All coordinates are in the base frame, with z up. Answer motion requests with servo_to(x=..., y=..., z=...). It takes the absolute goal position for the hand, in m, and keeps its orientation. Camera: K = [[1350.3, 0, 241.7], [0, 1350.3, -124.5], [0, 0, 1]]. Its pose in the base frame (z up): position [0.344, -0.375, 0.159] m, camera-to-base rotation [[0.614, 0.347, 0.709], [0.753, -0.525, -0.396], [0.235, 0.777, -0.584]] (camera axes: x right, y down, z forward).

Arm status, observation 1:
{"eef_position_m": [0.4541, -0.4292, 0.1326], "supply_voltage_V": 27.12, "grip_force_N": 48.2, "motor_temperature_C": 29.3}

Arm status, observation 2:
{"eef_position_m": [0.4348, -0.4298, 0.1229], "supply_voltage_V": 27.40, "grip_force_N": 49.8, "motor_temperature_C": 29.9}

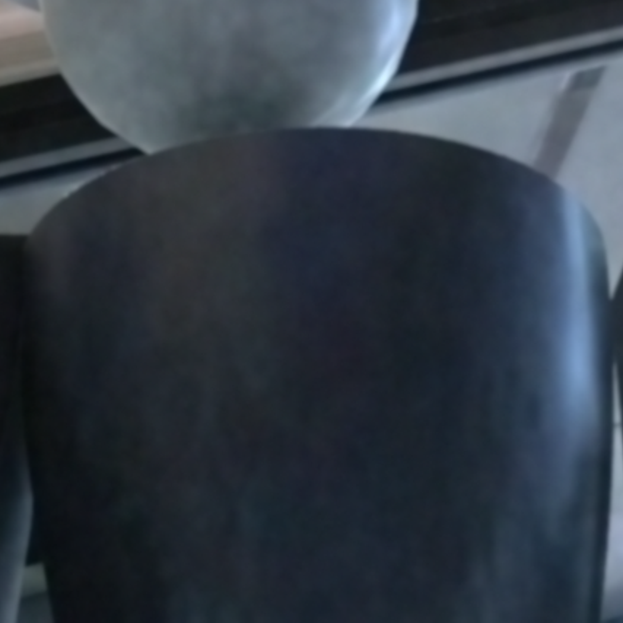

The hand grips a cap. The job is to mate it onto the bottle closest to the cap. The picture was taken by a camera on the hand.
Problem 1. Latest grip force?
49.8 N
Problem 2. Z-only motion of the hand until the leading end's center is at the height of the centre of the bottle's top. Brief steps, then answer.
Now at [0.4348, -0.4298, 0.1229]
Move by [0.0000, 0.0000, -0.0117]
x: 0.4348 + 0.0000 = 0.4348
y: -0.4298 + 0.0000 = -0.4298
z: 0.1229 - 0.0117 = 0.1112
Final answer: servo_to(x=0.4348, y=-0.4298, z=0.1112)
